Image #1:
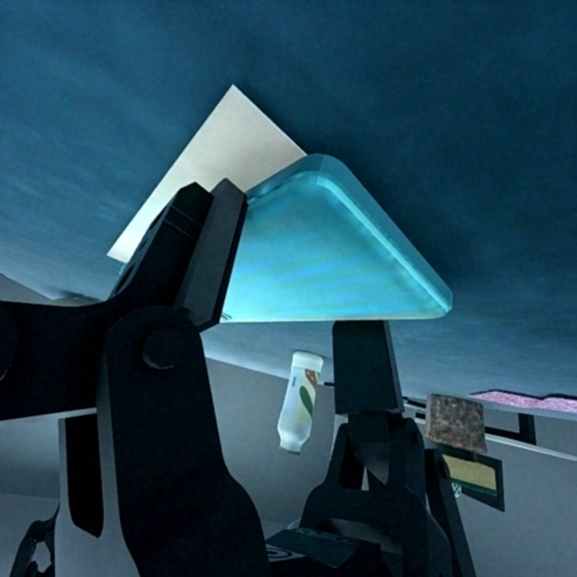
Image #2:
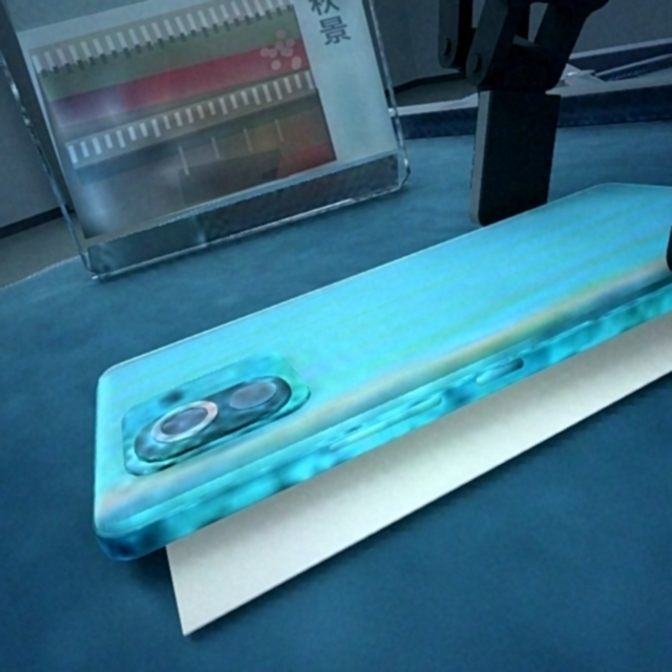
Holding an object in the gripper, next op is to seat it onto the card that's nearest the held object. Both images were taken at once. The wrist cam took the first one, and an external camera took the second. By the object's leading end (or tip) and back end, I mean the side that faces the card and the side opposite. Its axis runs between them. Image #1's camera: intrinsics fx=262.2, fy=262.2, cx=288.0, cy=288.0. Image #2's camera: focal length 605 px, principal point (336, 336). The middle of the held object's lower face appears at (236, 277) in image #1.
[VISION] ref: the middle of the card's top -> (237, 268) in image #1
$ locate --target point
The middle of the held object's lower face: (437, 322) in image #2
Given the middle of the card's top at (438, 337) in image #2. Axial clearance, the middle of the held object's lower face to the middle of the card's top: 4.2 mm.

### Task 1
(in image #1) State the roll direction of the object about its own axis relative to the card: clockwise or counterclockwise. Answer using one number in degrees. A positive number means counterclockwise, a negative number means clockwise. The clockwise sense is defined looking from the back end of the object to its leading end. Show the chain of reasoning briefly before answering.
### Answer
Across its leading end, its midline runs from (162, 231) to (289, 309)
Matched to the card, that would run from (161, 232) to (291, 309)
So it's rolled about 2° clockwise
=> -2
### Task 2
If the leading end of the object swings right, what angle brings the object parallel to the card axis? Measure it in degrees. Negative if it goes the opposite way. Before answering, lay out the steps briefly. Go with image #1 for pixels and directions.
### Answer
Leading end at (236, 277)
10 mm back along its center line: (228, 296)
If it were straight, that would be at (229, 296)
The difference has a component of 1.4 px left
At about 2.28 px/mm, that's 1.4 / 2.28 = 0.6 mm
Its back end leans asin(0.6 / 10) = 3° that way, so its leading end points right
=> -3
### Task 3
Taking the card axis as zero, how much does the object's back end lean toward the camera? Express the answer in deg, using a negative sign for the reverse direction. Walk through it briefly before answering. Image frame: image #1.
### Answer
If it were straight, the object would be seen about 70° from end-on
It's seen about 69° from end-on
Its back end leans 70 - 69 = 1° toward the camera, so its leading end points away from the camera
=> 1
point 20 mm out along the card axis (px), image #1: (224, 308)
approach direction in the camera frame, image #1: [0.23, -0.90, 0.36]
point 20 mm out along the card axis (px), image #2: (424, 259)
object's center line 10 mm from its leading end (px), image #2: (428, 283)
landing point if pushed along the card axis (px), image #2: (440, 337)
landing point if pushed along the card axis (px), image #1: (239, 269)
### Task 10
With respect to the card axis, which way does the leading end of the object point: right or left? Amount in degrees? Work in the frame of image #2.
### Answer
right, 2 deg
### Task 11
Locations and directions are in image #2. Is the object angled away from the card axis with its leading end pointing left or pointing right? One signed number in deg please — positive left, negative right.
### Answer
-2
